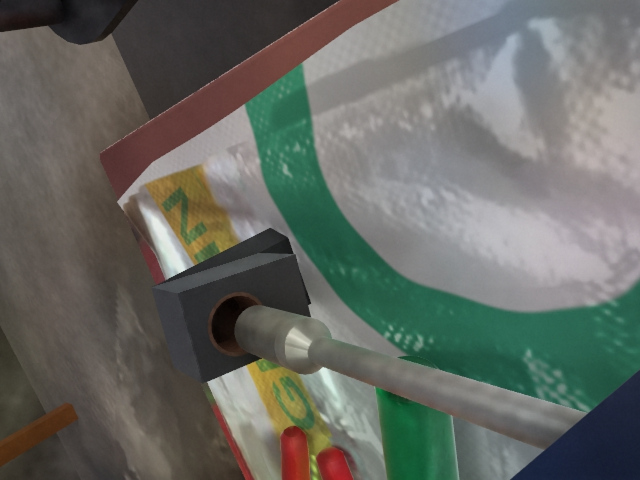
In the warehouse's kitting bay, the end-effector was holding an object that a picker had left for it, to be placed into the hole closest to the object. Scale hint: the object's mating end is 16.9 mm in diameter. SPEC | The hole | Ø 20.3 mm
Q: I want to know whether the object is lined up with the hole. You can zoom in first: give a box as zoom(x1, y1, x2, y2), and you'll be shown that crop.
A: zoom(190, 250, 370, 430)
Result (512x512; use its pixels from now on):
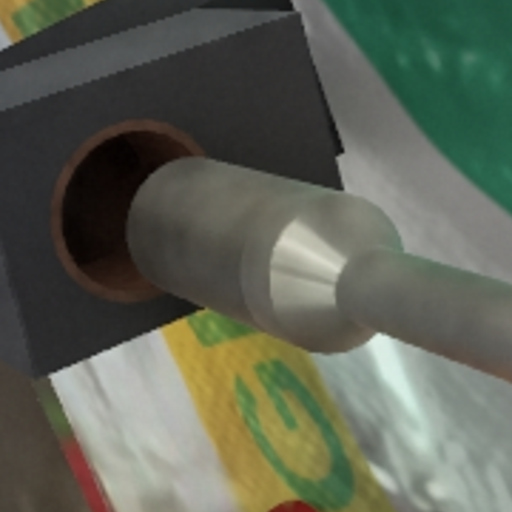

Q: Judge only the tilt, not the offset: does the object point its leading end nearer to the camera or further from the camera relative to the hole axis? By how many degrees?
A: 0 degrees

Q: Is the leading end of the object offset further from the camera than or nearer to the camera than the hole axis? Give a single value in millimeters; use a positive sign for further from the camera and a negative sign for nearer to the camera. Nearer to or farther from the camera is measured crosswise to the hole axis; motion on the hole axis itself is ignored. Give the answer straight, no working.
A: 3.0

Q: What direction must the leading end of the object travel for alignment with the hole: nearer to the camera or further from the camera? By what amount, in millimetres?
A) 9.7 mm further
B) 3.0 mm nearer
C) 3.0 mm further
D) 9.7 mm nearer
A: B
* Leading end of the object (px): (188, 224)
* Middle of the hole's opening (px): (137, 210)
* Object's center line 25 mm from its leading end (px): (284, 258)
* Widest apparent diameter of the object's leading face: 140 px
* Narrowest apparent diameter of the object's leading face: 123 px
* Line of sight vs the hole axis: 25 degrees
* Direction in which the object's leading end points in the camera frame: [-0.51, -0.02, 0.86]

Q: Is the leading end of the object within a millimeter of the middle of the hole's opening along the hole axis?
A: No
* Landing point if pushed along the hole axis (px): (158, 215)
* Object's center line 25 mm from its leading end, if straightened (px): (286, 252)
